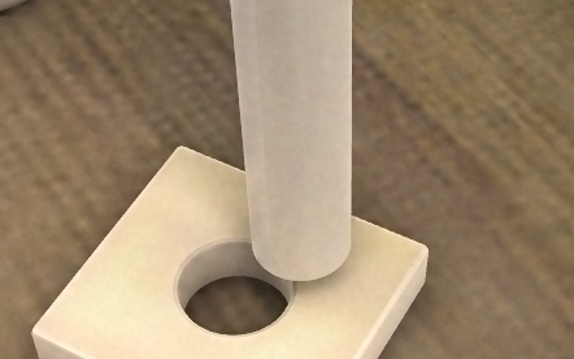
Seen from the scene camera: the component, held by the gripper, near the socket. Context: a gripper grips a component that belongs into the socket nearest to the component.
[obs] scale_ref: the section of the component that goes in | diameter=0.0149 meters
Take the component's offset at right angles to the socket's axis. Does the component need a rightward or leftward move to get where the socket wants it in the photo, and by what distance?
Leftward, 10.2 mm
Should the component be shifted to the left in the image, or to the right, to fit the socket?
It should be shifted to the left.
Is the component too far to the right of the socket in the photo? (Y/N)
Y
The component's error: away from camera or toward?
Away from the camera.
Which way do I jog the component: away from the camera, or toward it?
toward
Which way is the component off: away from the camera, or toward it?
away
